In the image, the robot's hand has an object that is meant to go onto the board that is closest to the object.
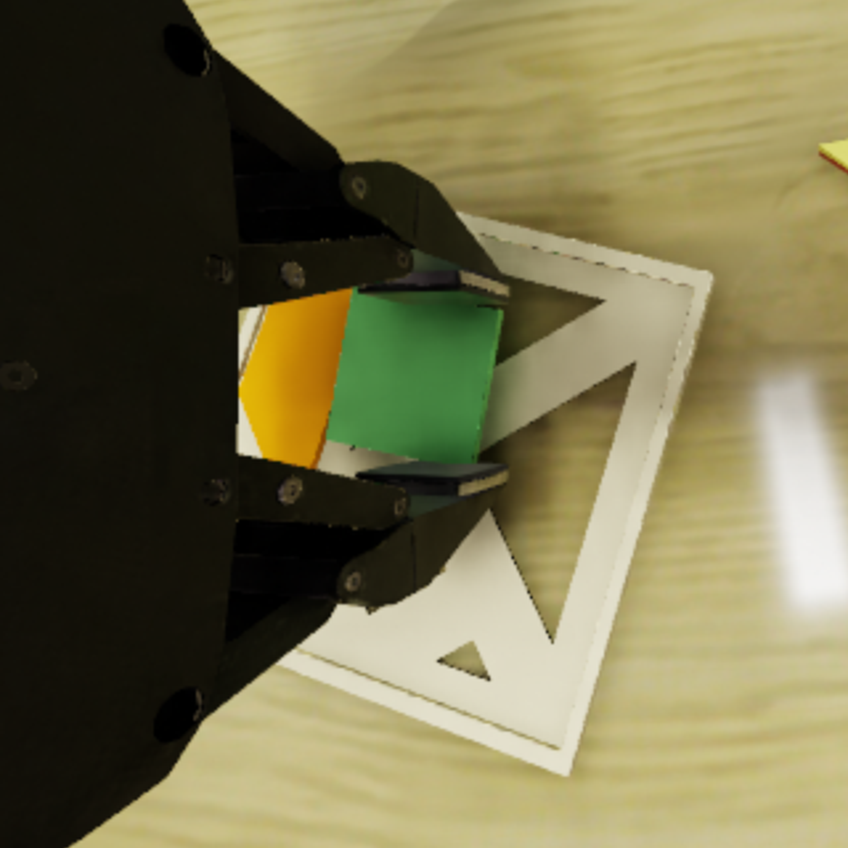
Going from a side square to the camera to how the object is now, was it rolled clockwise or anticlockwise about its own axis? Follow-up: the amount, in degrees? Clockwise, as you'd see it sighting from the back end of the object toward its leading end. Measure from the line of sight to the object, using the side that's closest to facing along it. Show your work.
Across its leading end, its midline runs from [402, 454] to [430, 297]
Square to the camera, that would run from [413, 455] to [419, 296]
So it's rolled about 8° clockwise
So: Clockwise, 8 degrees

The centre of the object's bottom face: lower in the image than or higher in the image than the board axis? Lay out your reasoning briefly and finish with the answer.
Leading end at [416, 376], board at [423, 446]
Gap along the axis ≈ 5.5 mm
Pushed straight on, it lands at [429, 378]
Its miss has a component of 68.0 px toward the top of the picture
Scale that way ≈ 3.64 px/mm
Offset = 68.0 / 3.64 = 18.7 mm
So: Higher

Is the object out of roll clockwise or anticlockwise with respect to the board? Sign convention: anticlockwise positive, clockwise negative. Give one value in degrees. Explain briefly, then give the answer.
Across its leading end, its midline runs from [402, 454] to [430, 297]
Matched to the board, that would run from [396, 452] to [436, 299]
So it's rolled about 5° anticlockwise
So: +5

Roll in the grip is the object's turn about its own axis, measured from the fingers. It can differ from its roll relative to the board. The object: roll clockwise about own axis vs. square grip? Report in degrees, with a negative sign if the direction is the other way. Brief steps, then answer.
Across its leading end, its midline runs from [402, 454] to [430, 297]
Square in the fingers, that would run from [414, 455] to [417, 296]
So it's rolled about 10° clockwise
So: +10

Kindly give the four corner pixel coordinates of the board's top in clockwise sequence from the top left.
[307, 192], [697, 288], [563, 749], [162, 596]

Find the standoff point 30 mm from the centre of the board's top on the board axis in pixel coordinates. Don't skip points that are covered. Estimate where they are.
[336, 445]

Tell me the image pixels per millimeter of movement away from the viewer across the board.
3.4

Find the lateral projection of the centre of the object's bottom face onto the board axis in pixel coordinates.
[409, 445]

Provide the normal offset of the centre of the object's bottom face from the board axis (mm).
18.7 mm
